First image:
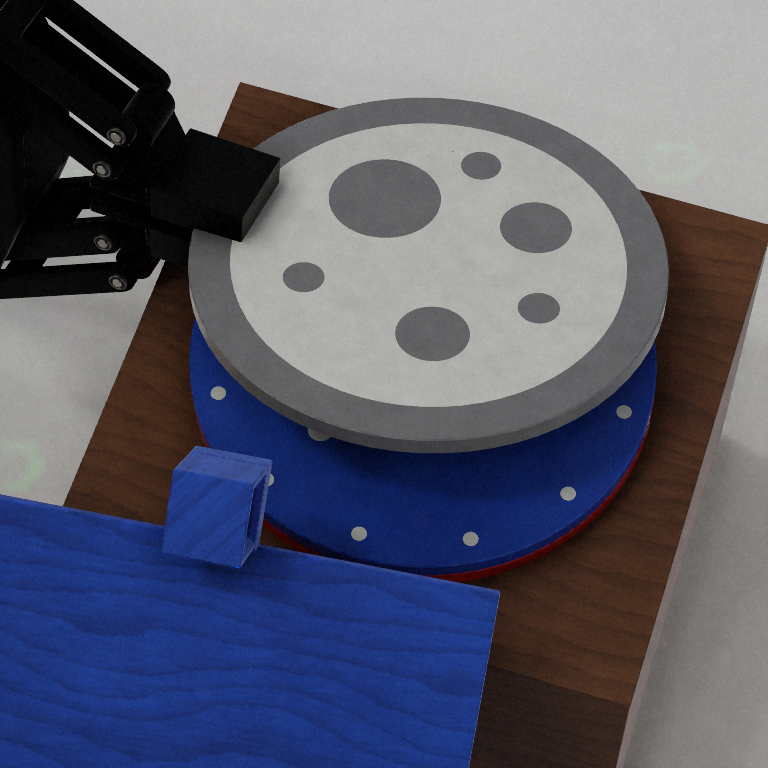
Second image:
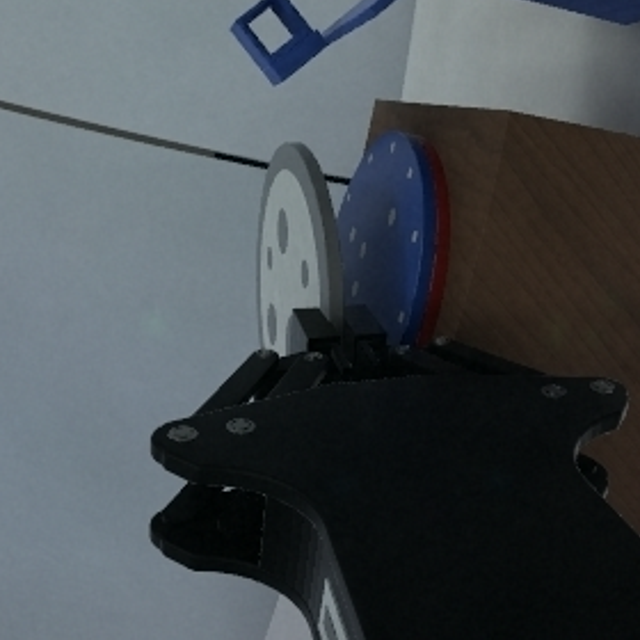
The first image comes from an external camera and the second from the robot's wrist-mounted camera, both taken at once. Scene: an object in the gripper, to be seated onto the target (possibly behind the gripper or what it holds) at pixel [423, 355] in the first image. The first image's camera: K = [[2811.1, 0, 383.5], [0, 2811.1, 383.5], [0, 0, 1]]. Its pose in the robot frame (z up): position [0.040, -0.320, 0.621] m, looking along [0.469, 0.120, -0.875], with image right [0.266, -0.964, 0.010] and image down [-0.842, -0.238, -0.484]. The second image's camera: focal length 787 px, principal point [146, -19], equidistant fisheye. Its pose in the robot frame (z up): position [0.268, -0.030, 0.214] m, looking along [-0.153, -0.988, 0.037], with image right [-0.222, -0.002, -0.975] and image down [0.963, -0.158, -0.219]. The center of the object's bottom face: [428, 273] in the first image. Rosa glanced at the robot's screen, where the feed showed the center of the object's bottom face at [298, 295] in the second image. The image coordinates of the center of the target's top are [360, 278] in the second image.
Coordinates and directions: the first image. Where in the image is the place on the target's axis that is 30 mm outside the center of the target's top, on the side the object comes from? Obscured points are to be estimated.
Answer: [426, 276]

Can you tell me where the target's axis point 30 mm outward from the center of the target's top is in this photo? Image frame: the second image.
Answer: [265, 262]

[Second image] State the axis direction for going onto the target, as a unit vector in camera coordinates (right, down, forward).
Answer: [0.97, 0.22, -0.04]

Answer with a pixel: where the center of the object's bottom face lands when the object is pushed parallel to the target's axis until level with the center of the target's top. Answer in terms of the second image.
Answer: [355, 304]

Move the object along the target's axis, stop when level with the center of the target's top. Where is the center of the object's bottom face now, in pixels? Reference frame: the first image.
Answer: [425, 320]

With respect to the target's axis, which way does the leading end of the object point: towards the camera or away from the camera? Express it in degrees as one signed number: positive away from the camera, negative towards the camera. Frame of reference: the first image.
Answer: -13

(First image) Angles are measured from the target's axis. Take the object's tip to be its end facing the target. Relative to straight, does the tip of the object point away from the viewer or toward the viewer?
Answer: toward

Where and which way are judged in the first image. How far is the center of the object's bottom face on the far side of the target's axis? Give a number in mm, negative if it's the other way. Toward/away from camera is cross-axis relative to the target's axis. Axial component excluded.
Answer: 8

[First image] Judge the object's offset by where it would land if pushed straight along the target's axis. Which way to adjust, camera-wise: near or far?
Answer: Near.

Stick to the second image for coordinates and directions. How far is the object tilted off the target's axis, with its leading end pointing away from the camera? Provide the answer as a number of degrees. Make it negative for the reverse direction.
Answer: 1

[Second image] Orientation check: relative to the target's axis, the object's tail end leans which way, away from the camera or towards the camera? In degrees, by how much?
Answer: 1 degree towards
